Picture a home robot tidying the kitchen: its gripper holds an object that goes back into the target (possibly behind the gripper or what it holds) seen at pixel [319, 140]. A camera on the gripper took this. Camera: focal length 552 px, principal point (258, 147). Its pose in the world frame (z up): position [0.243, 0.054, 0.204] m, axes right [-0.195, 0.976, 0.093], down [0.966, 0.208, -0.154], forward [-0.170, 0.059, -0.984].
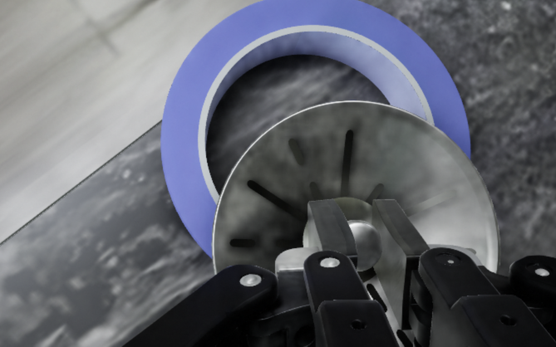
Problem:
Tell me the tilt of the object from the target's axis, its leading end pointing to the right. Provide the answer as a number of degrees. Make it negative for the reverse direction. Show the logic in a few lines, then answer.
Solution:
Leading end at (345, 240)
20 mm back along its center line: (360, 242)
If it were straight, that would be at (363, 241)
The difference has a component of 2.7 px to the left
At about 3.44 px/mm, that's 2.7 / 3.44 = 0.8 mm
Its rear end leans asin(0.8 / 20) = 2° that way, so its leading end points to the right
Answer: 2

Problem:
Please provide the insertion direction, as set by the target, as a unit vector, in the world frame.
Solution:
[0.00, 0.00, -1.00]

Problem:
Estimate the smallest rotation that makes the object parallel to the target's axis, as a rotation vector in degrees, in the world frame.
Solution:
[-2, -2, 0]

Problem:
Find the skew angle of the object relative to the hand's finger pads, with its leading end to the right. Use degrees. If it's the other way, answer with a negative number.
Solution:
-2

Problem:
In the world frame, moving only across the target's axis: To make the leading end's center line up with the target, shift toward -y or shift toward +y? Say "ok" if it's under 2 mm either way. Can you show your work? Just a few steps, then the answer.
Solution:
Move to the right ≈ -7.3 mm, along [-0.20, 0.98, 0.00]
Move toward the bottom of the picture ≈ -33.0 mm, along [0.98, 0.20, 0.00]
y: -7.3 × 0.98 + -33.0 × 0.2 = -13.8 mm
Answer: -y

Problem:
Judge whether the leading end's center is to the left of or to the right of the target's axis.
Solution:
right

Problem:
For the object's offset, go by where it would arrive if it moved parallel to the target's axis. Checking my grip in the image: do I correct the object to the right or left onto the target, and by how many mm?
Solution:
Left, 7.3 mm

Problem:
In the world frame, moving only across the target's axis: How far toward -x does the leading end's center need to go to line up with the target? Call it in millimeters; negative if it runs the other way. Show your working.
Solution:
Move to the right ≈ -7.3 mm, along [-0.20, 0.98, 0.00]
Move toward the bottom of the picture ≈ -33.0 mm, along [0.98, 0.20, 0.00]
x: -7.3 × -0.2 + -33.0 × 0.98 = -30.9 mm
Answer: 30.9

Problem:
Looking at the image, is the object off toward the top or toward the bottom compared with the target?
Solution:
It's off toward the bottom of the image.

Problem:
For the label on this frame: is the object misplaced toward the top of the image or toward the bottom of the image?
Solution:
Bottom

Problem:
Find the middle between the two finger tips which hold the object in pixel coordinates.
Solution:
(350, 229)

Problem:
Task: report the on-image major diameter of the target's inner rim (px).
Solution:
230 px

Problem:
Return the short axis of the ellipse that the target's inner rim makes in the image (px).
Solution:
221 px

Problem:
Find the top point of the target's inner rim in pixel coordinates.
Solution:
(317, 30)

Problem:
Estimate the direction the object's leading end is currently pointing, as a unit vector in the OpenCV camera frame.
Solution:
[-0.05, 0.13, 0.99]

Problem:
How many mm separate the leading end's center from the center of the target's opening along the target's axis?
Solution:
3.1 mm

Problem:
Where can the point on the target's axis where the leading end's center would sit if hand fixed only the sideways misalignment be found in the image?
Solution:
(321, 138)

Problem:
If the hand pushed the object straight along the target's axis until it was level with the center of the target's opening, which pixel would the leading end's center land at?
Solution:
(343, 240)

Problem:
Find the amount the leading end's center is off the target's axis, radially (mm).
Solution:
33.8 mm
